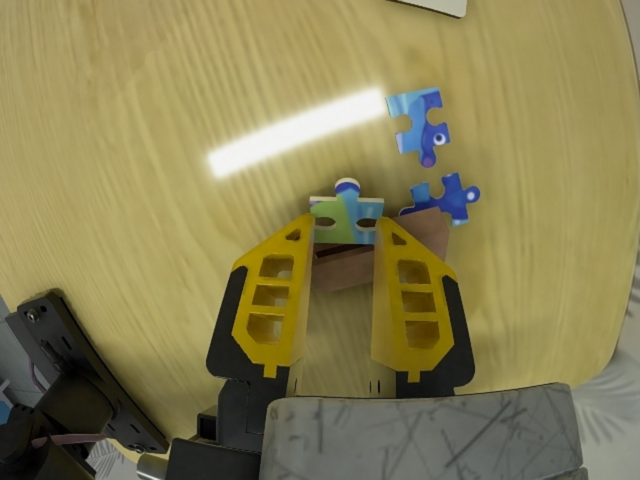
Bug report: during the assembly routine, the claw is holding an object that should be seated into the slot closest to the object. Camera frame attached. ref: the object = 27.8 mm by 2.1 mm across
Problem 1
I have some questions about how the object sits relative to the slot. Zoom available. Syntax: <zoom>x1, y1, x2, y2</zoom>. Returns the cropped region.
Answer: <zoom>240, 140, 380, 280</zoom>
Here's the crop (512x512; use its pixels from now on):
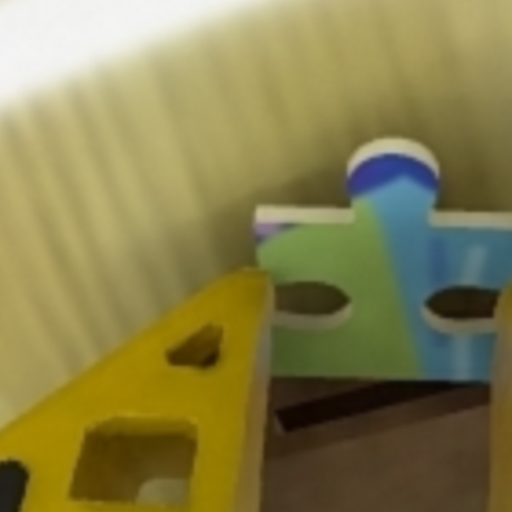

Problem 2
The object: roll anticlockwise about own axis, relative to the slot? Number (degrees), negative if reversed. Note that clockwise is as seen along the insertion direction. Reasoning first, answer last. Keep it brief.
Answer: Across its leading end, its midline runs from (269, 368) to (497, 375)
Matched to the slot, that would run from (270, 387) to (494, 356)
So it's rolled about 11° clockwise
Answer: -11

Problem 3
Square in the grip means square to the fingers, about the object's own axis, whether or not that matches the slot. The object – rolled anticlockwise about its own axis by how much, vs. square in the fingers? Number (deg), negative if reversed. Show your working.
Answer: Across its leading end, its midline runs from (269, 368) to (497, 375)
Square in the fingers, that would run from (270, 368) to (497, 375)
So it's rolled about 0°
Answer: 0

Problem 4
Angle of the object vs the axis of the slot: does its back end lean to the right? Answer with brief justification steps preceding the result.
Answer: Leading end at (383, 371)
30 mm back along its center line: (391, 212)
If it were straight, that would be at (328, 214)
The difference has a component of 60.3 px to the right
At about 9.85 px/mm, that's 60.3 / 9.85 = 6.1 mm
Its back end leans asin(6.1 / 30) = 12° that way, so its leading end points to the left
Answer: Yes

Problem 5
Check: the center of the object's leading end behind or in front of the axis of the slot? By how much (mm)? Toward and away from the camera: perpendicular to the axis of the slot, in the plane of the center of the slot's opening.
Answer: Behind, 0.1 mm

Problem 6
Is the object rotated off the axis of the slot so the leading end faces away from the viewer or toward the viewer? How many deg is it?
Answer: Away, 4 deg

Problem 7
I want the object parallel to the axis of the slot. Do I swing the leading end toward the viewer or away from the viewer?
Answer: Toward

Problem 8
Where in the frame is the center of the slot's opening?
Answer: (387, 393)

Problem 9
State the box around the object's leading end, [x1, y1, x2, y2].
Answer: [269, 361, 497, 382]

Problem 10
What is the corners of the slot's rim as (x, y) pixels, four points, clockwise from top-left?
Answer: (273, 410), (498, 352), (505, 376), (276, 434)

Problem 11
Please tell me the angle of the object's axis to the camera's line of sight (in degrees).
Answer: 33 deg

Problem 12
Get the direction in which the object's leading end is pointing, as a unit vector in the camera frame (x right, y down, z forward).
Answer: [0.04, 0.54, 0.84]

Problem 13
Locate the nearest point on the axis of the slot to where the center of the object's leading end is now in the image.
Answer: (380, 373)

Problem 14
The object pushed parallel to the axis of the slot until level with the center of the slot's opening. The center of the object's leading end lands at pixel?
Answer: (390, 392)
